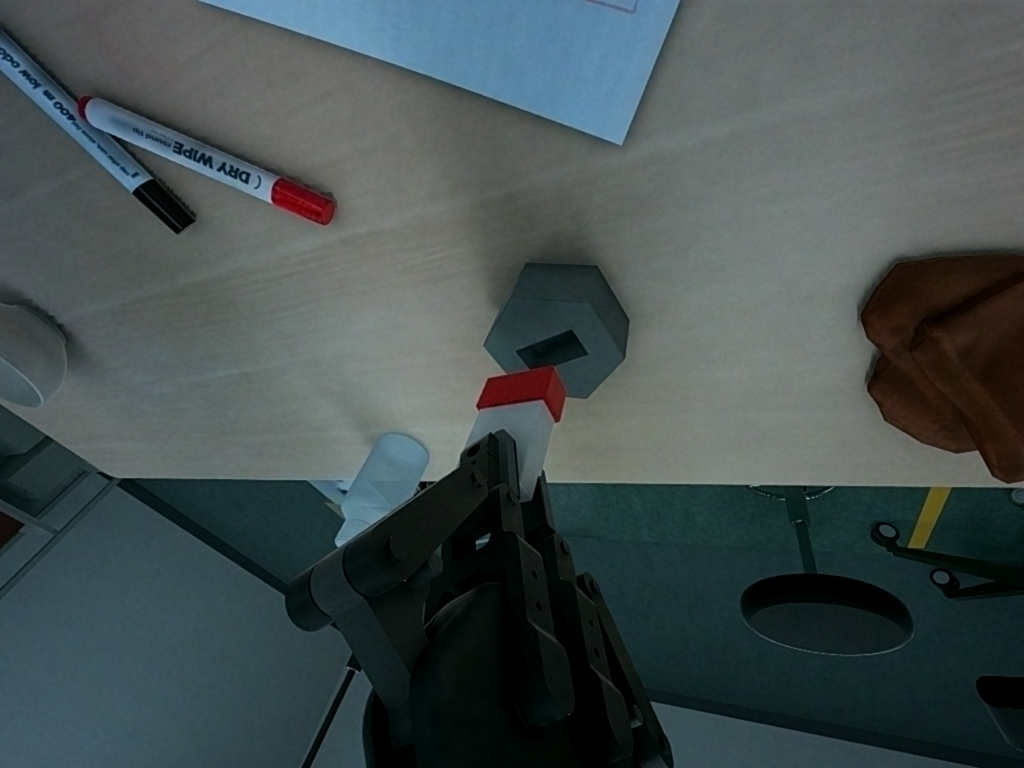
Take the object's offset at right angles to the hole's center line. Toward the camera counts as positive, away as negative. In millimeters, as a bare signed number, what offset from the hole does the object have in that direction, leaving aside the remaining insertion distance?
8.8

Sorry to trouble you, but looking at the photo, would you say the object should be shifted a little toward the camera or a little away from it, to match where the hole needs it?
away

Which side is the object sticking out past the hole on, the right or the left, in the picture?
left

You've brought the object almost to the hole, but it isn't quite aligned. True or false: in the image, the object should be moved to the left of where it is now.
False

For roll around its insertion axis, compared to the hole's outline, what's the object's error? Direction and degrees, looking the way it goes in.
Clockwise 9.3°

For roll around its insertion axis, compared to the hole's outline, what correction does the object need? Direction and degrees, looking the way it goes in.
Counterclockwise 9.3°

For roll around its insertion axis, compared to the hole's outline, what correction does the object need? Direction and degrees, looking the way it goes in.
Counterclockwise 9.3°

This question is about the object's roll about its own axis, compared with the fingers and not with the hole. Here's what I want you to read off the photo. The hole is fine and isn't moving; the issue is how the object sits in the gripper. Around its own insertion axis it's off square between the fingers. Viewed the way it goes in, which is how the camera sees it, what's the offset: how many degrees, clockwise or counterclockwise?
12.6 degrees clockwise

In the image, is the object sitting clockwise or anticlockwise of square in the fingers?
clockwise

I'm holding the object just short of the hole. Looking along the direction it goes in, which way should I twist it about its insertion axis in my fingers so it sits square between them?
Counterclockwise
